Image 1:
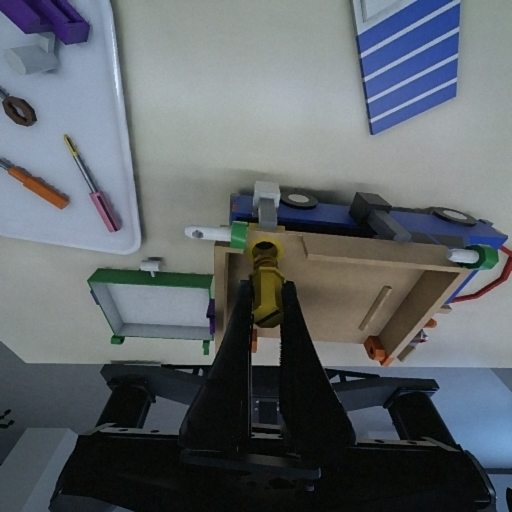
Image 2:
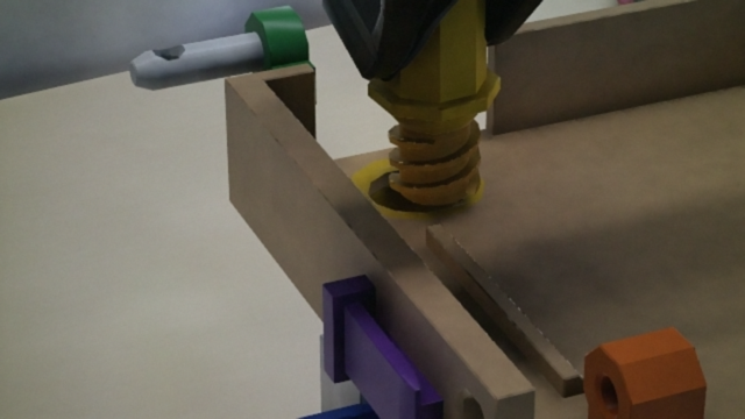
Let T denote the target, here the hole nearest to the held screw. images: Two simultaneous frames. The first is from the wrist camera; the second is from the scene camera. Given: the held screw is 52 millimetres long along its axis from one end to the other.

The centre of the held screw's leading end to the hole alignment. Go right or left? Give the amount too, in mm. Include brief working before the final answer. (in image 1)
Leading end at (265, 261), hole at (264, 253)
Gap along the axis ≈ 2.3 mm
Pushed straight in, it lands at (265, 260)
Its miss has a component of 0.1 px right
Scale that way ≈ 1.33 px/mm
Offset = 0.1 / 1.33 = 0.1 mm
Final answer: 0.1 mm left
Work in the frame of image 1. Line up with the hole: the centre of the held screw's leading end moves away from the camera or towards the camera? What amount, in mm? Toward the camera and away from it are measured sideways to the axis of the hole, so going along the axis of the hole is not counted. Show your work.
Image 1: leading end at (265, 261), hole at (264, 253)
Image 2: leading end at (434, 189), hole at (416, 186)
Let g be the gap along the axis, d the offset away from image 1's camera, and s the offset to the right in image 1
s ≈ 0.1 mm
In image 1 it looks 6.5 mm out along the axis: 0.58 g + 0.82 d = 6.5
In image 2 it looks -0.5 mm out along the axis: 0.88 g - 0.4 d + 0.26 s = -0.5
Solving: g = 2.3 mm, d = 6.3 mm
Final answer: 6.3 mm towards
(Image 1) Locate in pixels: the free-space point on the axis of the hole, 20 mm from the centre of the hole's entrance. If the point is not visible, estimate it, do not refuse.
(265, 270)
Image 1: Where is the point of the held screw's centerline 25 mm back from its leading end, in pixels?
(266, 284)
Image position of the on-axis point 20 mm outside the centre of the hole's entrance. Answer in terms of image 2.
(416, 97)
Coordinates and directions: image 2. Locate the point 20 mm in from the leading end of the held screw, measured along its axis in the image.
(434, 99)
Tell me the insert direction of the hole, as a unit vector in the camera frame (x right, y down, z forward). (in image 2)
[0.01, 0.87, 0.49]
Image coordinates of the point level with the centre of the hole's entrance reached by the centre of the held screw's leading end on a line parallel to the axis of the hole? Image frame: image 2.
(434, 199)
